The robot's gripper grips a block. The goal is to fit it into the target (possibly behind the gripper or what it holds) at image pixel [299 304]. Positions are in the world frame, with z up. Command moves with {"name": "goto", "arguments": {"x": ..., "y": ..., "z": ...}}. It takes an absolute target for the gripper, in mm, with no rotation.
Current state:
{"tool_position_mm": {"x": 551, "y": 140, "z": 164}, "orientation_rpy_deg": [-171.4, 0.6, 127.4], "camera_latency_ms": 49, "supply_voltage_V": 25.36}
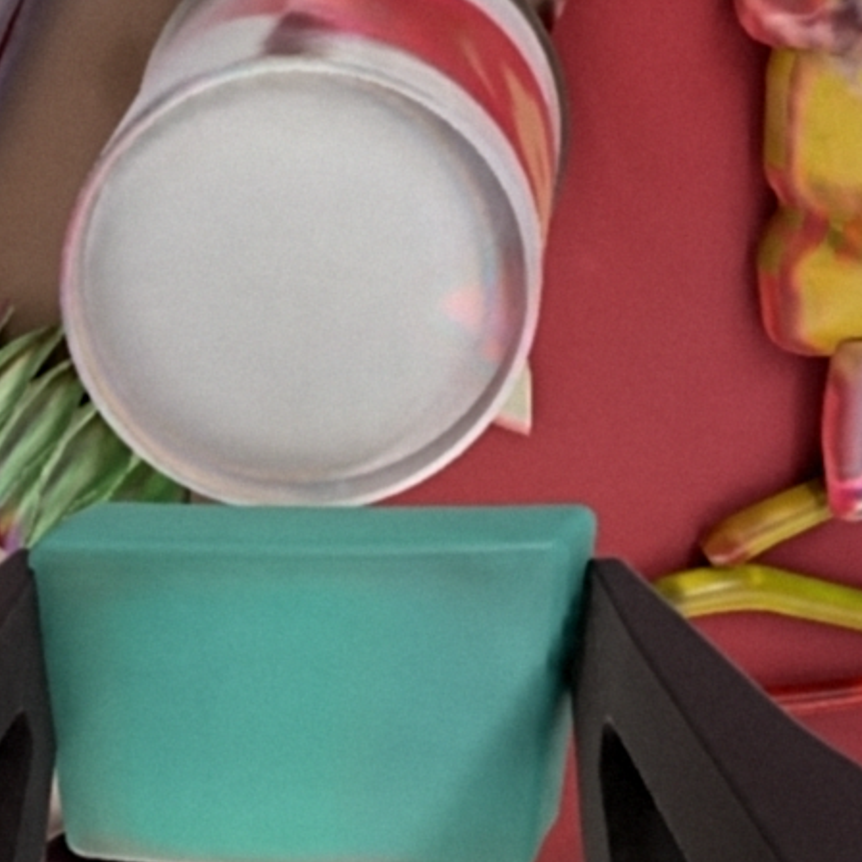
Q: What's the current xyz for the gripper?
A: {"x": 551, "y": 140, "z": 164}
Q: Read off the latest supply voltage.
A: 25.36 V
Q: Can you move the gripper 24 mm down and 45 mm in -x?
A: {"name": "goto", "arguments": {"x": 506, "y": 140, "z": 140}}
